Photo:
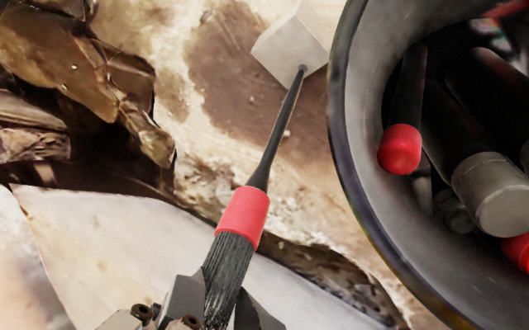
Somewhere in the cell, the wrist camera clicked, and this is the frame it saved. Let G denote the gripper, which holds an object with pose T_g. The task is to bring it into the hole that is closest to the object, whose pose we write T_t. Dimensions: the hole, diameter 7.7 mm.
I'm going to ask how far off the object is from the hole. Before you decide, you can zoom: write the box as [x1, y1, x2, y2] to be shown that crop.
[270, 10, 370, 110]
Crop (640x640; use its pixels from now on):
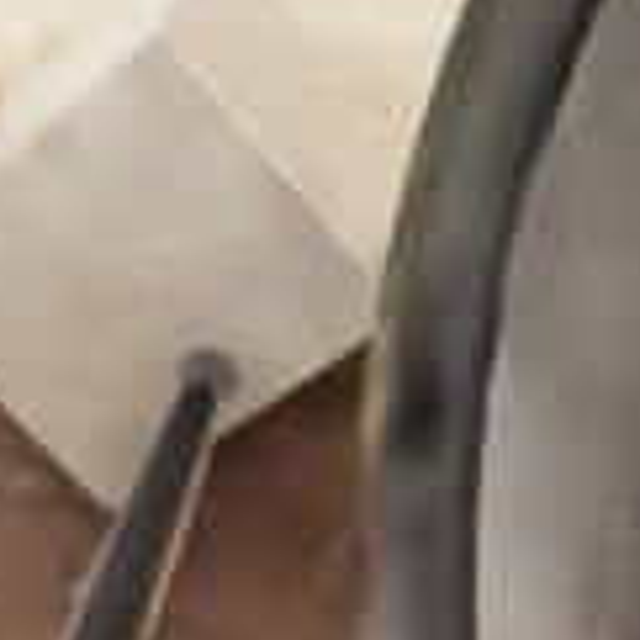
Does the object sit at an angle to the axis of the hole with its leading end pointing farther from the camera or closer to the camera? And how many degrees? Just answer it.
Farther, 2°
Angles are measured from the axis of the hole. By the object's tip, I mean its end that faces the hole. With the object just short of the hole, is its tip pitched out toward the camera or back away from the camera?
Back away from the camera
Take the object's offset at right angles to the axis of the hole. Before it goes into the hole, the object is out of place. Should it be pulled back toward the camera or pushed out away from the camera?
Pulled back
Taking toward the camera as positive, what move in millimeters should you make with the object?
1.7 mm
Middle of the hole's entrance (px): [207, 377]
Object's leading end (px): [202, 389]
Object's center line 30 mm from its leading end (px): [143, 541]
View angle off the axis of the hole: 36°
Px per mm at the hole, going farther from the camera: 7.2
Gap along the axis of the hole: 0.2 mm
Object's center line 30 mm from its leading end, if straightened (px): [141, 549]
